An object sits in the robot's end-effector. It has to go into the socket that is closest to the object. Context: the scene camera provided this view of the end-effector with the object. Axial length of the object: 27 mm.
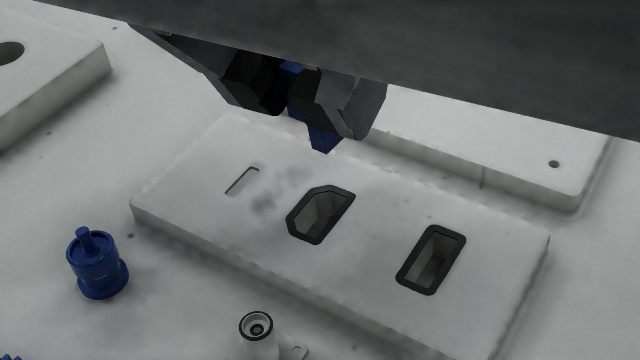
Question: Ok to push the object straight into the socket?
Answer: Not yet. Swing the object's upper end 4.7° right, pivoting on its lower end. Shift the object 6.9 mm left and 9.4 mm to the near side. Then slide it straight in.
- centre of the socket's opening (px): (318, 211)
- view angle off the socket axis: 42.7°
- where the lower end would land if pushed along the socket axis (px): (338, 187)
